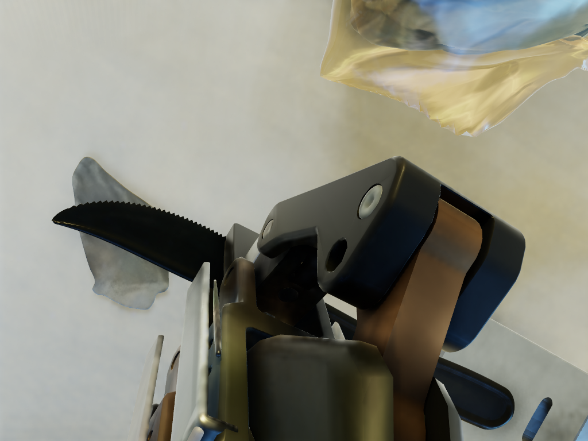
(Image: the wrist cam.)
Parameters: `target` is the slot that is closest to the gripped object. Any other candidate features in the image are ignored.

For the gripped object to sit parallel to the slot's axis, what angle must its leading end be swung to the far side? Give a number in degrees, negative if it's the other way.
1
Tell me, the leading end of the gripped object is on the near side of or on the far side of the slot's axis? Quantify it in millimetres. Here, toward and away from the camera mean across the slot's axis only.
Far side, 5 mm
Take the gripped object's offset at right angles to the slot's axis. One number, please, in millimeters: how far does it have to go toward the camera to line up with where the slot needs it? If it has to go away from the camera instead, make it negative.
+5 mm
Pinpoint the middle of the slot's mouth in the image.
(536, 420)
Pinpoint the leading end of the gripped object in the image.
(510, 415)
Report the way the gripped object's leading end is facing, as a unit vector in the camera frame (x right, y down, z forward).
[0.85, 0.46, 0.25]
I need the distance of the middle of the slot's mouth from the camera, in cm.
24.1 cm
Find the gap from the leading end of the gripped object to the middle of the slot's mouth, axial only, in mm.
8 mm
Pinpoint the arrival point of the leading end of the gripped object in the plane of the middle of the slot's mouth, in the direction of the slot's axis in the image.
(525, 422)
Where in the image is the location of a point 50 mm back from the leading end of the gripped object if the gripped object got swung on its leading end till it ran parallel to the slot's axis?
(415, 370)
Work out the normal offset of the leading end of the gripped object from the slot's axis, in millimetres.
6 mm
